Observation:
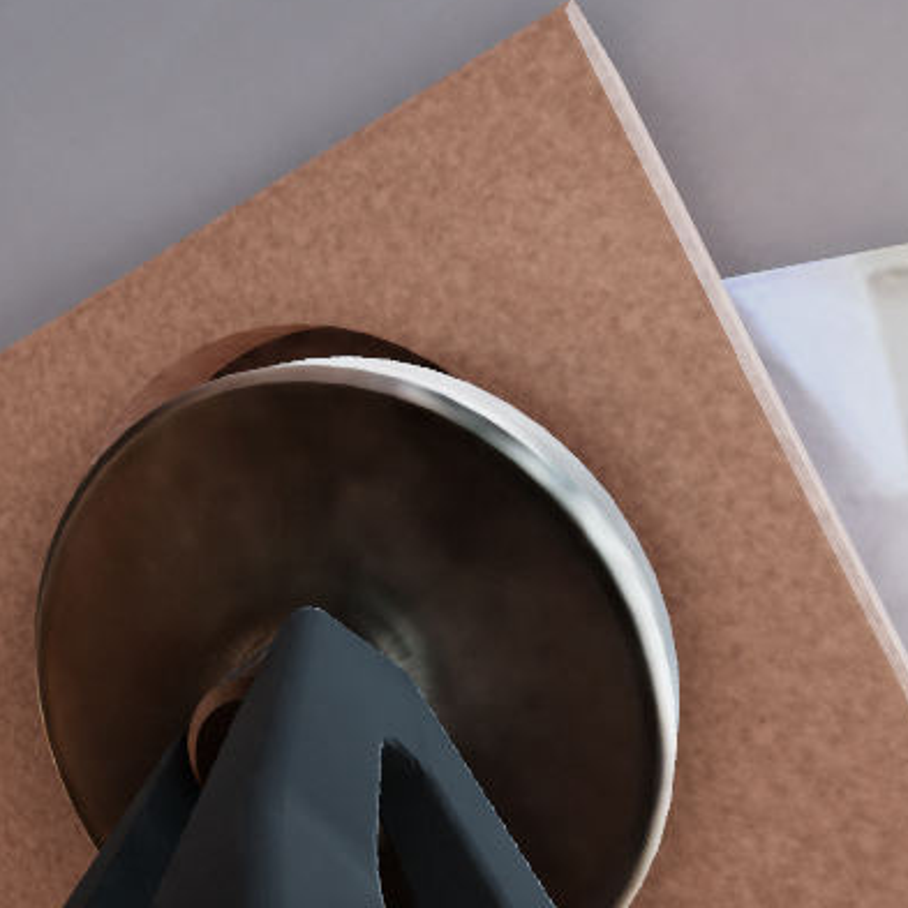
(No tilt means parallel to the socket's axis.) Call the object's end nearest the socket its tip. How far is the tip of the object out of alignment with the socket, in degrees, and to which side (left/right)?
3 degrees, left
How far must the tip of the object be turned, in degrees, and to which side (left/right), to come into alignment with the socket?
3 degrees, right
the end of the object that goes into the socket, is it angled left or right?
left
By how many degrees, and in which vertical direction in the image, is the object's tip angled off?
3° up
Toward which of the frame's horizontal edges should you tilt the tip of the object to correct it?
Toward the bottom edge
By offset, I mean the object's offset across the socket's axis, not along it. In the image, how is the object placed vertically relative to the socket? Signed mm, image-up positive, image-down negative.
-3.3 mm
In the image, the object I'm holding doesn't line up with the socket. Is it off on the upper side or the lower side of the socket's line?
lower
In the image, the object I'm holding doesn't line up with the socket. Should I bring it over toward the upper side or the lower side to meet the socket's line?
upper
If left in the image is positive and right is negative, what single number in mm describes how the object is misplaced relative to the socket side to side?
-10.7 mm
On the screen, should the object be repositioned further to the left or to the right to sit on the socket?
It should be repositioned further to the left.
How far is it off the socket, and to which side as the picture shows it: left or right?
10.7 mm to the right
